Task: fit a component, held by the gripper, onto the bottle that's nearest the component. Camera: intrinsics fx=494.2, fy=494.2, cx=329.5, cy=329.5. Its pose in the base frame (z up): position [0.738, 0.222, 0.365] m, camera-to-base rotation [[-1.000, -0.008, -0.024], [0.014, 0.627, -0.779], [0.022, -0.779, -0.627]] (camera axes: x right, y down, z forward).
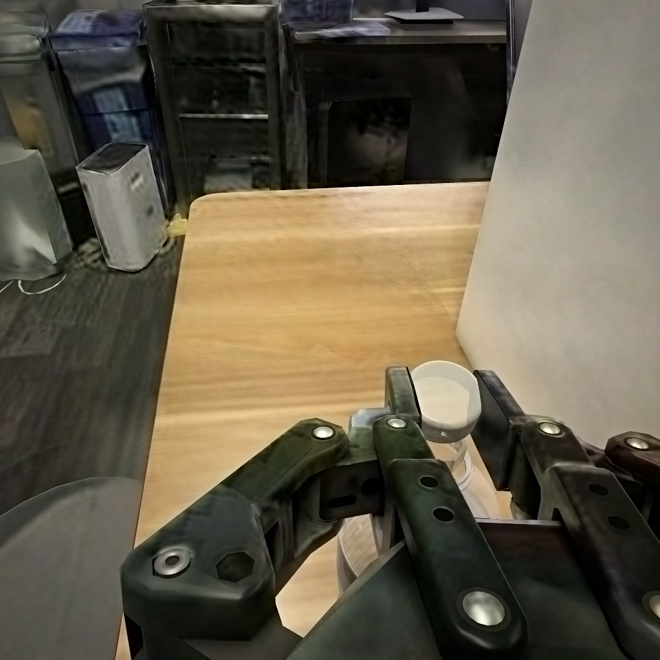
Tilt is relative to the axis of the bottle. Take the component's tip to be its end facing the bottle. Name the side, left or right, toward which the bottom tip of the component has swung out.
left
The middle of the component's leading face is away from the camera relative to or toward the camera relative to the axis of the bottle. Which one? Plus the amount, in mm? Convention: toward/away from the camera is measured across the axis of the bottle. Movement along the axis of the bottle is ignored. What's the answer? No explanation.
0 mm
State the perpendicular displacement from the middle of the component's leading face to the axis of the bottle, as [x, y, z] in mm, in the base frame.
[-2.1, 0.8, 0.0]
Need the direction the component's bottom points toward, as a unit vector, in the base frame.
[-0.03, -0.23, -0.97]
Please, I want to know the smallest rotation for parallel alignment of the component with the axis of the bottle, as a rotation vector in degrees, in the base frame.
[13, -2, 0]
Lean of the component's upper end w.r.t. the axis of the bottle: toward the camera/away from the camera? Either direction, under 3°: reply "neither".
toward
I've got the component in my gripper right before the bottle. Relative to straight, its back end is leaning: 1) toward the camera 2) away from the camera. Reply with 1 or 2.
1
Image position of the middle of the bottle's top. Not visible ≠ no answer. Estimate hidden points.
(438, 438)
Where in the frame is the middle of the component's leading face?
(438, 408)
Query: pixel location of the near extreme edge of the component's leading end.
(430, 441)
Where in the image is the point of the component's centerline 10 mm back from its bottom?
(444, 393)
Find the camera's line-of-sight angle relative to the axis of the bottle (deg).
40.7°
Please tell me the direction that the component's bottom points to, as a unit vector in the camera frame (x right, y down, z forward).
[0.01, 0.62, 0.79]
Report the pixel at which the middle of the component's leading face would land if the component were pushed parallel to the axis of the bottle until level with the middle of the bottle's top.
(432, 436)
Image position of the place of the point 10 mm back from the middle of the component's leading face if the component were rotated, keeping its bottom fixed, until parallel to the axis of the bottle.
(443, 387)
